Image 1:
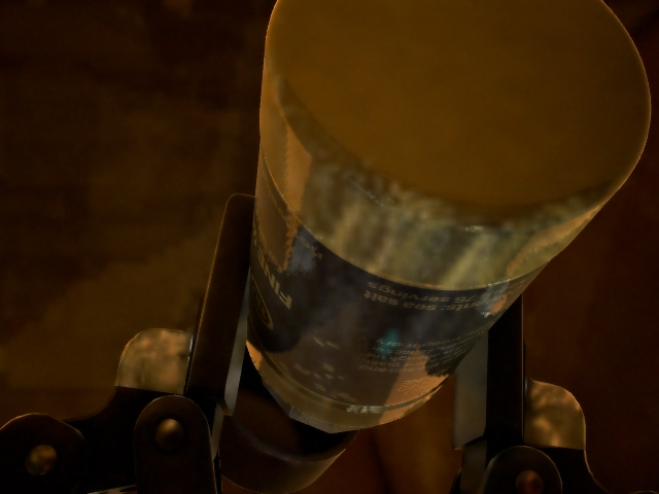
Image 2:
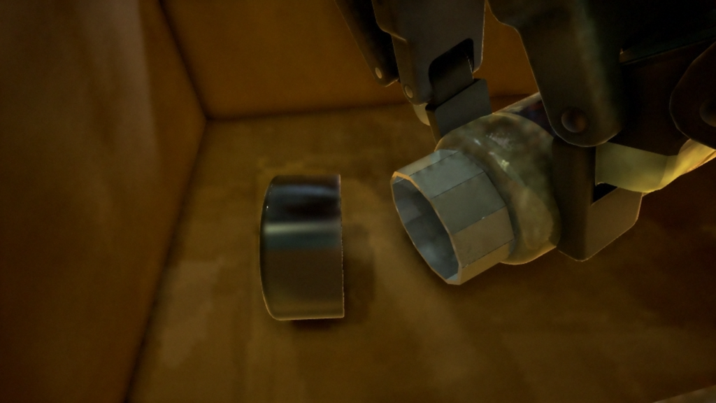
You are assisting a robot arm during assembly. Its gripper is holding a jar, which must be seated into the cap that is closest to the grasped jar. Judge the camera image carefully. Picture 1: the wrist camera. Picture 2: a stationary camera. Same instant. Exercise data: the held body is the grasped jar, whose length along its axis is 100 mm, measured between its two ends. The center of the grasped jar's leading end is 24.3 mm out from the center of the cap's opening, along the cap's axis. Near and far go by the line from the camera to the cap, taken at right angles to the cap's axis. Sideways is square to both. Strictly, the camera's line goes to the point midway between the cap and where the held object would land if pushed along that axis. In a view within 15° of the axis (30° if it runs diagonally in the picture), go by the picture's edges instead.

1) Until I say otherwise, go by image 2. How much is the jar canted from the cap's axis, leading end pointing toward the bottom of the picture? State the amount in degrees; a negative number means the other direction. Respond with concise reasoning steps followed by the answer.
Leading end at (421, 228)
30 mm back along its center line: (501, 185)
If it were straight, that would be at (516, 225)
The difference has a component of 40.2 px toward the top of the picture
At about 3.17 px/mm, that's 40.2 / 3.17 = 12.7 mm
Its tail end leans asin(12.7 / 30) = 25° that way, so its leading end points toward the bottom of the picture
So: 25
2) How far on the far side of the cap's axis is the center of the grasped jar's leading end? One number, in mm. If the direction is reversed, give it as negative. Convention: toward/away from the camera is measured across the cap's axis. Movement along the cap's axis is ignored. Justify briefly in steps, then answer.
Image 2: leading end at (421, 228), cap at (342, 243)
Image 1: leading end at (337, 352), cap at (290, 384)
Let g be the gap along the axis, d the offset away from image 2's camera, and s the offset downward in image 2
s ≈ -3.7 mm
In image 2 it looks 24.3 mm out along the axis: 1.0 g = 24.3
In image 1 it looks 4.1 mm across the axis (right is positive): -0.99 d + 0.17 s = 4.1
Solving: g = 24.3 mm, d = -4.8 mm
So: -4.8
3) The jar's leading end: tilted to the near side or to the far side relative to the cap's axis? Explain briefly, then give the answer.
If it were straight, the jar would be seen about 105° from end-on
It's seen about 107° from end-on
Its tail end leans 107 - 105 = 2° to the far side, so its leading end points to the near side
So: near side
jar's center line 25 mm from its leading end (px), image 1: (354, 312)
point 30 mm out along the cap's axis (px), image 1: (341, 318)
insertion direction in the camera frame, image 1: [-0.44, 0.65, 0.62]
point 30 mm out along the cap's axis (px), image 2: (435, 239)
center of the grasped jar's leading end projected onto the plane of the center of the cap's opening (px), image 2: (341, 231)
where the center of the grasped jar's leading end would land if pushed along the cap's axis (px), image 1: (295, 405)
